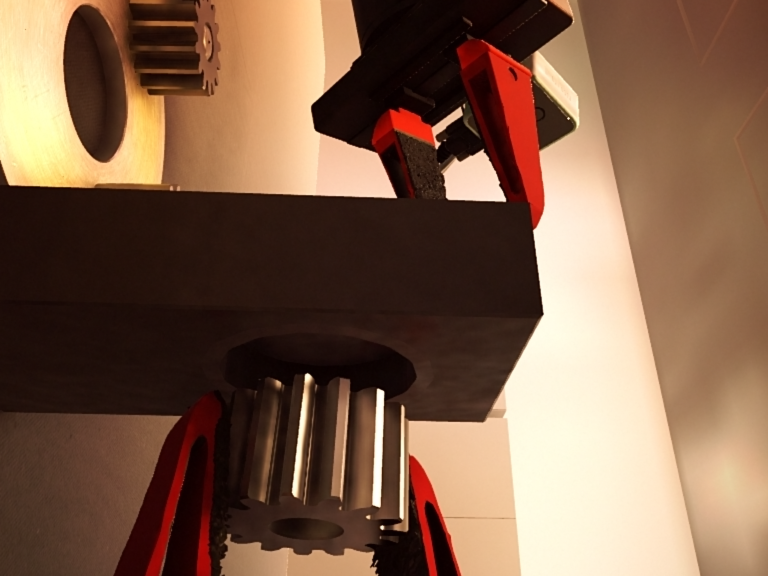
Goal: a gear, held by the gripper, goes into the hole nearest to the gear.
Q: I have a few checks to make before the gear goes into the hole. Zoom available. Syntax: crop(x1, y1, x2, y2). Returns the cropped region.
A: crop(110, 196, 490, 576)
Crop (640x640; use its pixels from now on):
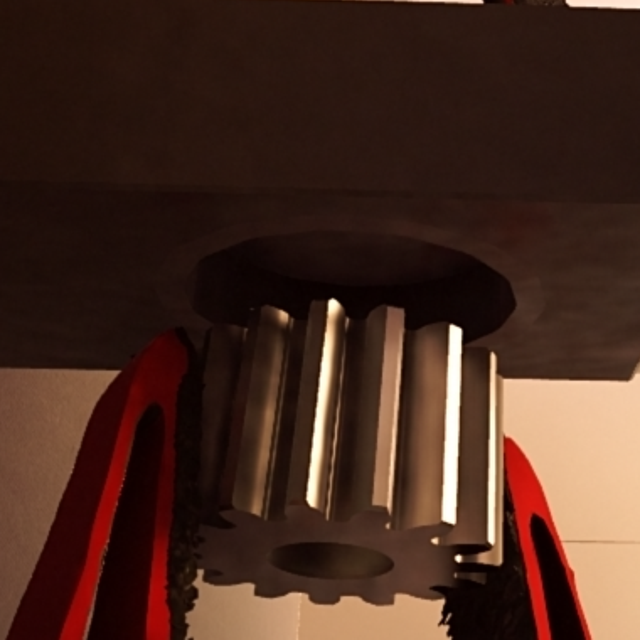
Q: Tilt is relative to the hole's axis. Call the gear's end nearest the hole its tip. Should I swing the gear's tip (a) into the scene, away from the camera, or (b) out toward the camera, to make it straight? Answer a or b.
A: b
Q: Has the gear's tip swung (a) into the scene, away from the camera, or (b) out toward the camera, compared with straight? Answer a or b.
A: a
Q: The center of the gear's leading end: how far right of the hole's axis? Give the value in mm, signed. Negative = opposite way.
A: 0.2
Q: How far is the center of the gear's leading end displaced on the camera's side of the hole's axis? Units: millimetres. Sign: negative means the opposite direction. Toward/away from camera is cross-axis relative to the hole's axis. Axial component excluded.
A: 0.6
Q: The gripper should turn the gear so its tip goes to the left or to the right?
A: So the tip goes to the left.
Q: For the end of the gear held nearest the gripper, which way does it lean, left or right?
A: left
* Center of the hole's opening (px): [351, 302]
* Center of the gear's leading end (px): [348, 372]
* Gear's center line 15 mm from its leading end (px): [338, 480]
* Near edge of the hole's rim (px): [356, 230]
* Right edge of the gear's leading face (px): [502, 383]
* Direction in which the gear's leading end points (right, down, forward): [0.03, -0.81, 0.59]
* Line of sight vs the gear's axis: 65°
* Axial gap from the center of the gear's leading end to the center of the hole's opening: 10.5 mm
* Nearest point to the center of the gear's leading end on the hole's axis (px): [347, 373]
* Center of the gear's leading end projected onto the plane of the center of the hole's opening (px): [353, 300]
